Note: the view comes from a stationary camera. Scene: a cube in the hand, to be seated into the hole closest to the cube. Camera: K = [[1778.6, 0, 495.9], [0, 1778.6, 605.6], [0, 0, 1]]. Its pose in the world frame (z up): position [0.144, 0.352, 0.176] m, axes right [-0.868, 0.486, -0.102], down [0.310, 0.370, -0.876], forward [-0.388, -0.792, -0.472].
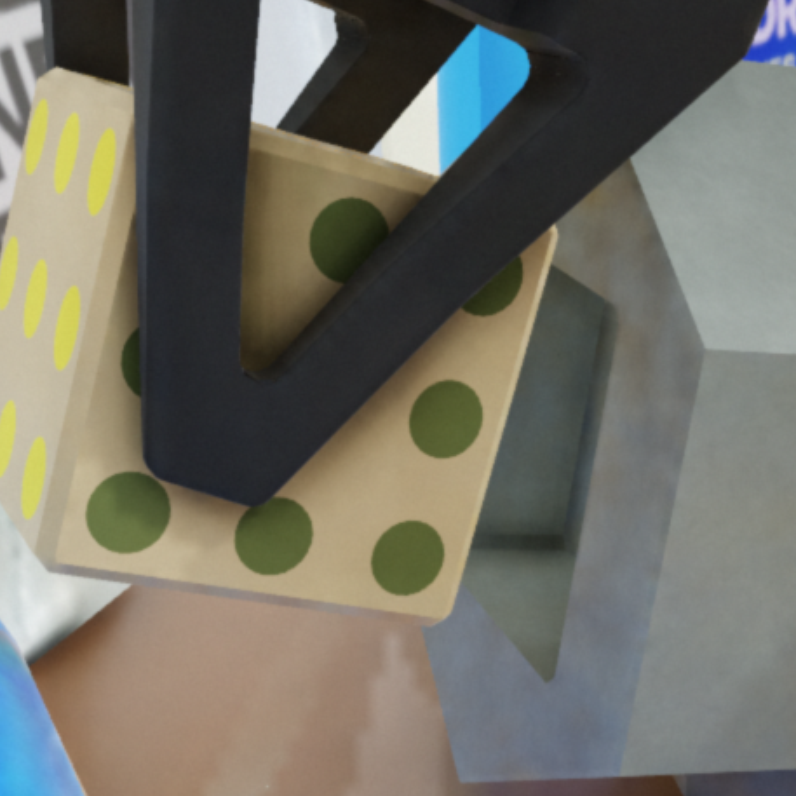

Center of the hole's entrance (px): (513, 441)
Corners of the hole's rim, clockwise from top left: (477, 215), (621, 309), (552, 690), (428, 543)
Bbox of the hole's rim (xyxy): [428, 215, 621, 690]
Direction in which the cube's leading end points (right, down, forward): [0.87, 0.13, 0.48]
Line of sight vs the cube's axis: 65 deg
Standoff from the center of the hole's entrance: 19.4 mm
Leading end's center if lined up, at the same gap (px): (389, 437)
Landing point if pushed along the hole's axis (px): (556, 389)

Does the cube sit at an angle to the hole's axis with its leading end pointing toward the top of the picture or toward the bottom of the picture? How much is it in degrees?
Down, 8 deg

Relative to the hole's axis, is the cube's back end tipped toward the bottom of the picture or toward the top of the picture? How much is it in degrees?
Up, 8 deg

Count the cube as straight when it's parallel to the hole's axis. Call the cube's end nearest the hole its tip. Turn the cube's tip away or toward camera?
toward

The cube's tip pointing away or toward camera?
away

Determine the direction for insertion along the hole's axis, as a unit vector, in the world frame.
[-0.95, 0.15, -0.27]

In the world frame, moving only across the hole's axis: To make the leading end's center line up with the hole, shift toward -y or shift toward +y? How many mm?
-y, 12.4 mm

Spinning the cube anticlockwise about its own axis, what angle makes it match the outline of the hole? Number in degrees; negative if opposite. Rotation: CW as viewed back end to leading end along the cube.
-5

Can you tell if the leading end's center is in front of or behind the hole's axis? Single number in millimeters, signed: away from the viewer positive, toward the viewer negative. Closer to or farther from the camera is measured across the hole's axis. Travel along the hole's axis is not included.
-15.1

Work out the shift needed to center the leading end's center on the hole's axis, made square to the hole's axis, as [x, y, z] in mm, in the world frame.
[1.4, -12.4, -11.5]

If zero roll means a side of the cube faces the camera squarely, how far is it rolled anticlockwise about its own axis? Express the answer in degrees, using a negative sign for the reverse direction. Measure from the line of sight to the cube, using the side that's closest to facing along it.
-8
